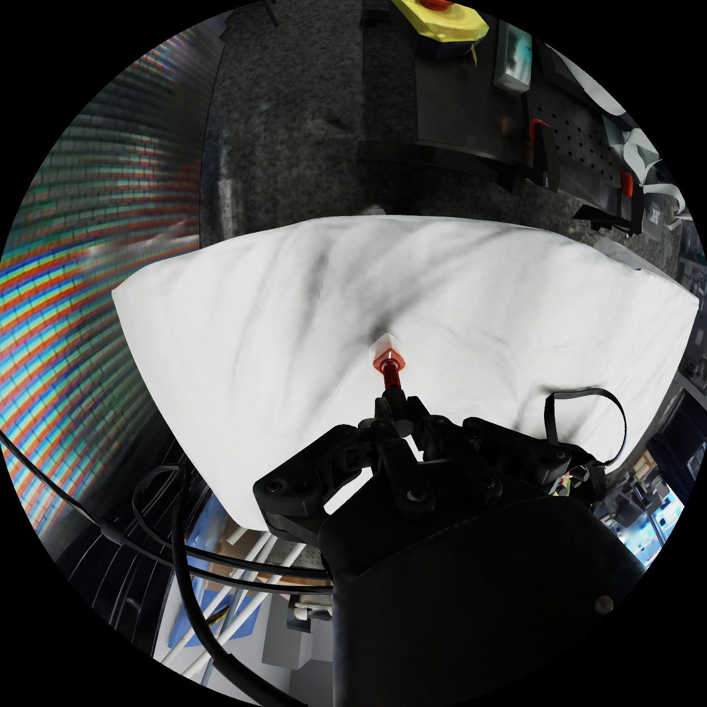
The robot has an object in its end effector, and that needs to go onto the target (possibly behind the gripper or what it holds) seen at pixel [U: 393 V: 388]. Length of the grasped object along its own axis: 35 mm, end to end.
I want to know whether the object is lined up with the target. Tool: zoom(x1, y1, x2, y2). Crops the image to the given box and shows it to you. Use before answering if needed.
zoom(350, 350, 450, 450)
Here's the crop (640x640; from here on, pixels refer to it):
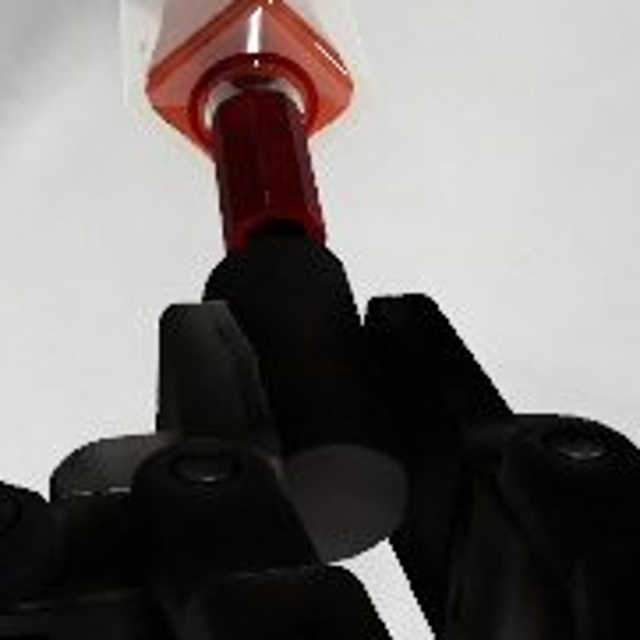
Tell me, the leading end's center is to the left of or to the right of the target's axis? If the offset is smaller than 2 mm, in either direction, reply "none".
none
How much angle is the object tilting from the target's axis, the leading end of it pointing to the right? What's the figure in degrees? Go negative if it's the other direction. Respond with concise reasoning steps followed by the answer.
Leading end at (275, 294)
30 mm back along its center line: (319, 476)
If it were straight, that would be at (303, 484)
The difference has a component of 17.7 px to the right
At about 10.17 px/mm, that's 17.7 / 10.17 = 1.7 mm
Its rear end leans asin(1.7 / 30) = 3° that way, so its leading end points to the left
Answer: -3
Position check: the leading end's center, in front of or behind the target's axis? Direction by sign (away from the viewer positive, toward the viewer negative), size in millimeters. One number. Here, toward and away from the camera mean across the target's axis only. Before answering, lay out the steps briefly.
Leading end at (275, 294), target at (276, 248)
Gap along the axis ≈ 15.2 mm
Pushed straight on, it lands at (263, 215)
Its miss has a component of 34.9 px toward the viewer
Scale that way ≈ 6.53 px/mm
Offset = 34.9 / 6.53 = 5.3 mm
Answer: -5.3
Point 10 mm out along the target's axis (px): (284, 299)
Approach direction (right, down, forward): [0.03, -0.49, 0.87]
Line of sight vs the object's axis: 38 degrees
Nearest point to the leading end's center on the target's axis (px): (289, 328)
